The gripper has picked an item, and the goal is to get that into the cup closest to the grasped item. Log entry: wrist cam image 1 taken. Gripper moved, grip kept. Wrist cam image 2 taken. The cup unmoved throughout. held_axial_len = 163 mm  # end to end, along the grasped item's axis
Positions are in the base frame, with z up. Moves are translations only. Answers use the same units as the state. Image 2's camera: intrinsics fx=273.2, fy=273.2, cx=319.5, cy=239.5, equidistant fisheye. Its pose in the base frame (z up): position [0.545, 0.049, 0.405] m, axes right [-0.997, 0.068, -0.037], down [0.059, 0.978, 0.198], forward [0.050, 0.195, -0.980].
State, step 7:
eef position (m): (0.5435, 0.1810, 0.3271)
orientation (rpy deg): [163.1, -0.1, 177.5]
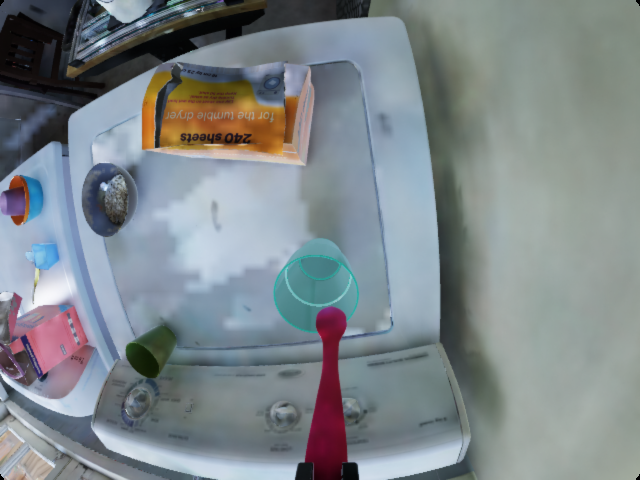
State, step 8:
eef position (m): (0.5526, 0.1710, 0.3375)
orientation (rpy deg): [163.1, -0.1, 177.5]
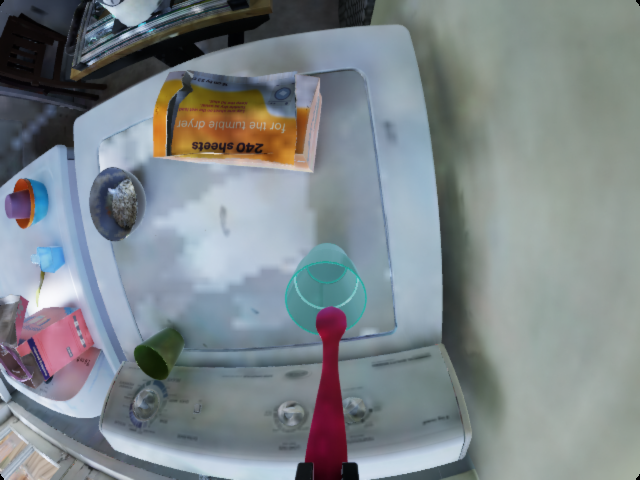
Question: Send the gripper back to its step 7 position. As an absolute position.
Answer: (0.5435, 0.1810, 0.3271)

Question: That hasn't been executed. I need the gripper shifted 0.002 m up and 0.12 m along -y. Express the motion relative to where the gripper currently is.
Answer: (0.0000, -0.1200, 0.0020)
